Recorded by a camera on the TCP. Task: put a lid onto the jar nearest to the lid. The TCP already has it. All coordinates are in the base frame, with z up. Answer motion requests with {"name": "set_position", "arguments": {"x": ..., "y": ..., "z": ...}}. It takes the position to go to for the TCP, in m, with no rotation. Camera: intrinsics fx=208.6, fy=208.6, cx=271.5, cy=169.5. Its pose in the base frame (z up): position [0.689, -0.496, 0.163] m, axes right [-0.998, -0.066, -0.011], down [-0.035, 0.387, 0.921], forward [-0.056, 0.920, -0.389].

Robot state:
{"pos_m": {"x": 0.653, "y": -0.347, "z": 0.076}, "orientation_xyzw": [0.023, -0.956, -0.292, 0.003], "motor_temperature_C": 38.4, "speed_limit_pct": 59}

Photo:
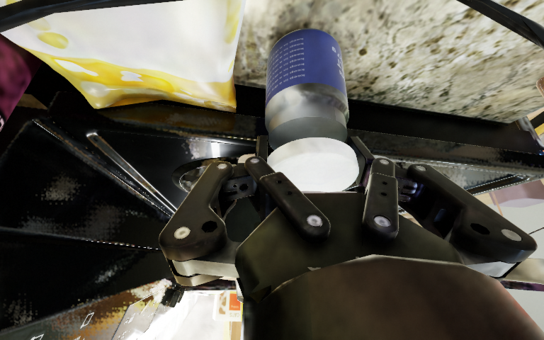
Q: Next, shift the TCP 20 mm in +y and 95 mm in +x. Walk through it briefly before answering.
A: Now at {"x": 0.653, "y": -0.347, "z": 0.076}
Move by {"x": 0.095, "y": 0.020, "z": 0.000}
x: 0.653 + 0.095 = 0.748
y: -0.347 + 0.020 = -0.327
z: 0.076 + 0.000 = 0.076
Final answer: {"name": "set_position", "arguments": {"x": 0.748, "y": -0.327, "z": 0.076}}
